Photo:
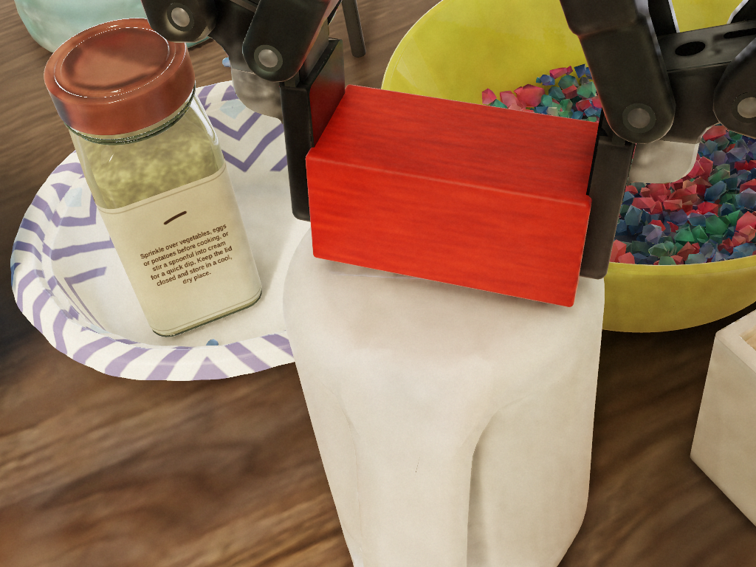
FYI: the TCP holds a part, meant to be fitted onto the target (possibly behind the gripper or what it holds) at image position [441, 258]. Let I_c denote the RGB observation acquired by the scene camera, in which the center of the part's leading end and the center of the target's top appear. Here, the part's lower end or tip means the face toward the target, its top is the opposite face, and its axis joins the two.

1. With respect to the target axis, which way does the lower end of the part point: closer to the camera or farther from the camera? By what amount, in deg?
Closer, 4°
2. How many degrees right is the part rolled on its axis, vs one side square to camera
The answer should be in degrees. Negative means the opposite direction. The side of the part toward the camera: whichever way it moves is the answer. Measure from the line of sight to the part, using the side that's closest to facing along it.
-12
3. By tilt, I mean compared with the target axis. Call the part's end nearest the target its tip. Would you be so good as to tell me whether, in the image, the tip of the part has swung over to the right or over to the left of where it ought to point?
It has swung 6° over to the left.
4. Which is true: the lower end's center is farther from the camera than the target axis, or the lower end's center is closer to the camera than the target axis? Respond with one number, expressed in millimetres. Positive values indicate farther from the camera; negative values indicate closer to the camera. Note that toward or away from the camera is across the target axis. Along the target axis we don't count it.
0
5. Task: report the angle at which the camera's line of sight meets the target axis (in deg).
44°
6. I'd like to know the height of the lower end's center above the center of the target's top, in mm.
5 mm
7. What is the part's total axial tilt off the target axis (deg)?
7°
